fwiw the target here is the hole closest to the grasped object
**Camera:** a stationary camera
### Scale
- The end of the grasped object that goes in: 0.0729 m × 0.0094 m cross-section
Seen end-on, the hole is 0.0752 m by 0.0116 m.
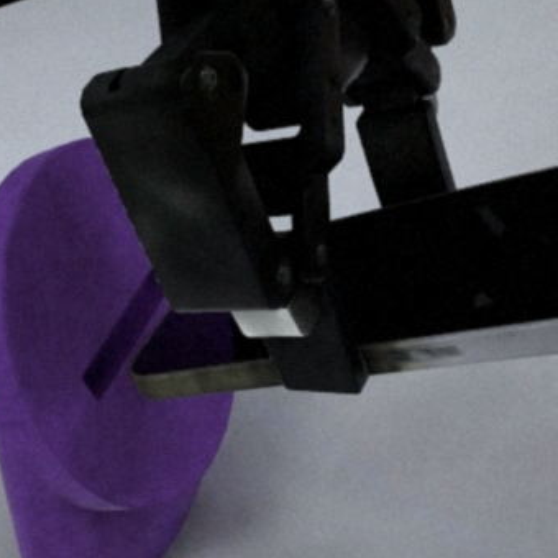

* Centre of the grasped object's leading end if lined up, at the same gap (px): [185, 309]
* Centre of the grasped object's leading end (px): [172, 322]
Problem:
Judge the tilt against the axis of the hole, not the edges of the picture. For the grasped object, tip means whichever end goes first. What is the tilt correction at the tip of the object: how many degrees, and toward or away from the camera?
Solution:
5° toward the camera
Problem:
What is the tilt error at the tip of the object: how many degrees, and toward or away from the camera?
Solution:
5° away from the camera
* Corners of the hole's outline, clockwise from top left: [166, 244], [181, 269], [98, 403], [81, 377]
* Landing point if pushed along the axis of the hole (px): [121, 331]
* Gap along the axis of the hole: 22 mm
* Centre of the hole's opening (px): [134, 319]
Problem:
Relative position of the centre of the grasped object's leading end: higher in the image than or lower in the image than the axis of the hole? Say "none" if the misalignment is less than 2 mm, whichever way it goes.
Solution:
Lower
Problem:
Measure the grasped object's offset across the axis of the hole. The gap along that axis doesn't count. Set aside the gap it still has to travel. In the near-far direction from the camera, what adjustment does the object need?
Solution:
Move it farther from the camera.
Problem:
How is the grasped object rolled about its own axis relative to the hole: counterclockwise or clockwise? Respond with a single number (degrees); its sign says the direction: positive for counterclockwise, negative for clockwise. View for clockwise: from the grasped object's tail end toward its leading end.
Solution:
-2
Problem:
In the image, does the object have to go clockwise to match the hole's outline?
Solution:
No.
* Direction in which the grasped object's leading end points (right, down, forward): [-0.67, 0.15, 0.73]
